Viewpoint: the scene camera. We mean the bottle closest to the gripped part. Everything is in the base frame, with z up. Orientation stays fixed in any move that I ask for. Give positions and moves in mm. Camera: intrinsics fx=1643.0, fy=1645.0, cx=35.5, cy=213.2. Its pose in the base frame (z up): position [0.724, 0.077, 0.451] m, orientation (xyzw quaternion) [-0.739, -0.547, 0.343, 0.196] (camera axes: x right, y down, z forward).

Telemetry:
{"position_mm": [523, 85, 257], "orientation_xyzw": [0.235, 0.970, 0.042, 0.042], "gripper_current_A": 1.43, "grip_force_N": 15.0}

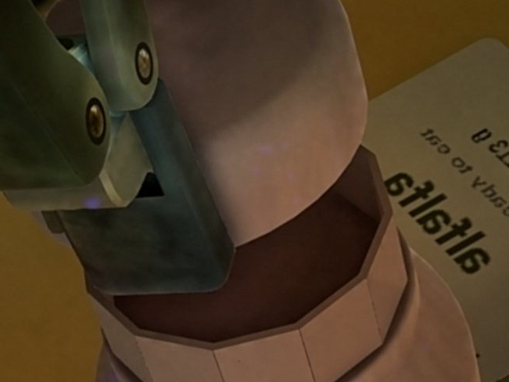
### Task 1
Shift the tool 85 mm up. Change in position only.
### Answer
[0, 0, 85]

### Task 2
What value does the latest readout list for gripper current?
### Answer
1.43 A

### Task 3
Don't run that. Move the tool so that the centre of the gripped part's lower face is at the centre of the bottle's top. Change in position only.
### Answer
[12, 2, -11]
